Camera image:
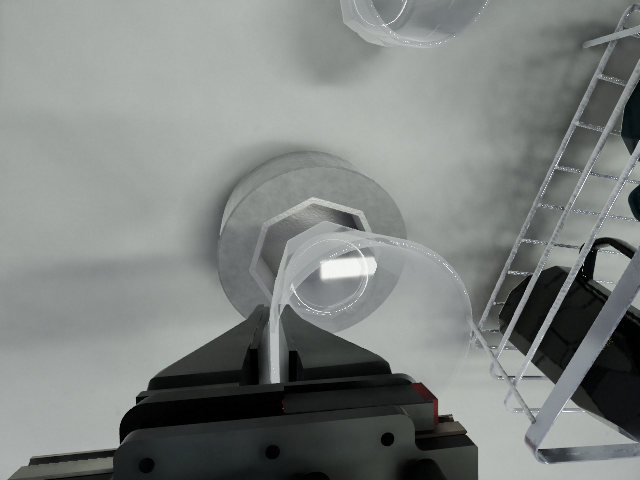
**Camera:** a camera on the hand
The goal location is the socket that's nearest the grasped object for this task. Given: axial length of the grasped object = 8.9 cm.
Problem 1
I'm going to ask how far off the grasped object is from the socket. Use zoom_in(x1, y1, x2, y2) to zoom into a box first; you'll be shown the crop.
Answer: zoom_in(180, 160, 470, 450)
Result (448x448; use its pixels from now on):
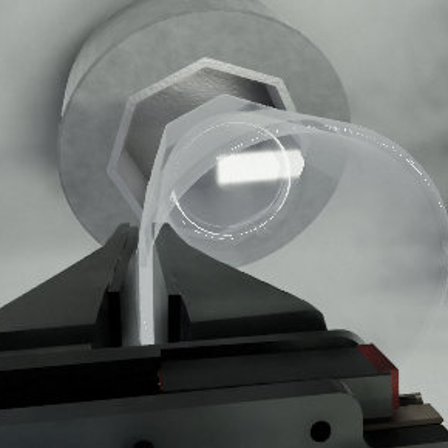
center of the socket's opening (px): [211, 156]
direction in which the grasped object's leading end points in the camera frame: [-0.18, -0.23, 0.96]
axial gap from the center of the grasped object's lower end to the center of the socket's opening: 6.5 mm
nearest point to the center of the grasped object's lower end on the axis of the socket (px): [214, 164]
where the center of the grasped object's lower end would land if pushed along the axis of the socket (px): [225, 165]

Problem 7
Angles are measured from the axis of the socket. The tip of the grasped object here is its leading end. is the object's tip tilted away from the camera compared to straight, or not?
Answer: yes

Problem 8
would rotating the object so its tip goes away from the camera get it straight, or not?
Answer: no

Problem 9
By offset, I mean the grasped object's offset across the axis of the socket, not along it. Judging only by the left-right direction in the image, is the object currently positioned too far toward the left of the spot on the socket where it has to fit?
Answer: No

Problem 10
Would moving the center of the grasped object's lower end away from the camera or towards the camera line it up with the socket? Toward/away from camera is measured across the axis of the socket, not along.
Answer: towards

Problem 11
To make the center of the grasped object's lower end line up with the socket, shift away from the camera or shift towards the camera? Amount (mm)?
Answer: towards, 6.6 mm
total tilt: 11°
